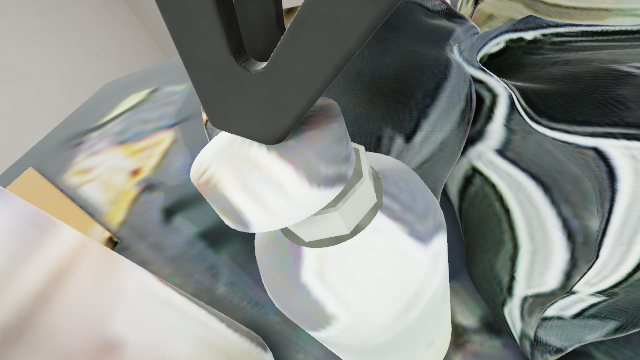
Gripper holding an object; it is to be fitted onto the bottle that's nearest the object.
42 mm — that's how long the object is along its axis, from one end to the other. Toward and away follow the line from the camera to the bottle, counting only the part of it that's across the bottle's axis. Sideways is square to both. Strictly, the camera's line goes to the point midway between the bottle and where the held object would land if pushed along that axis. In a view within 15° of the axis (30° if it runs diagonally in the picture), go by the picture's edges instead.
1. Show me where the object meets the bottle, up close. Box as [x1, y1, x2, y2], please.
[190, 90, 420, 320]
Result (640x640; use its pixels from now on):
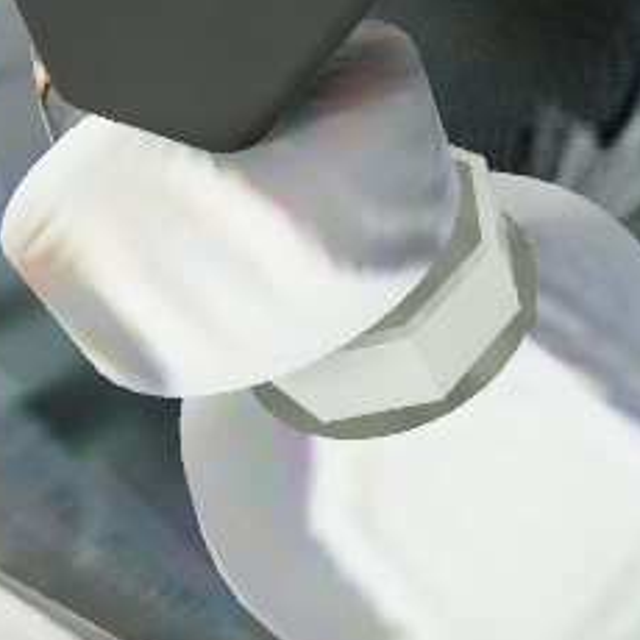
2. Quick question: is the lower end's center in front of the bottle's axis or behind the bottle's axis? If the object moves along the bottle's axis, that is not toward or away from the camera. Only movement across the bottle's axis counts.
in front
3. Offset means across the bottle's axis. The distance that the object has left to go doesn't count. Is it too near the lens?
Yes
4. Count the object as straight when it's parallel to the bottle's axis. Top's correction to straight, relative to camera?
7° toward the camera.
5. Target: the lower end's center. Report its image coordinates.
(268, 243)
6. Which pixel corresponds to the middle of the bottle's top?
(347, 232)
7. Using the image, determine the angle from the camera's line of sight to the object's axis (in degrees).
58°
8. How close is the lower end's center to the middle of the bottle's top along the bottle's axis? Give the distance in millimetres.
5.8 mm
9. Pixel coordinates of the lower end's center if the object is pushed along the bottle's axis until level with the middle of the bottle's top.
(292, 282)
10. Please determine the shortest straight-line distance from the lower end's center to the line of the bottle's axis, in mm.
7.6 mm
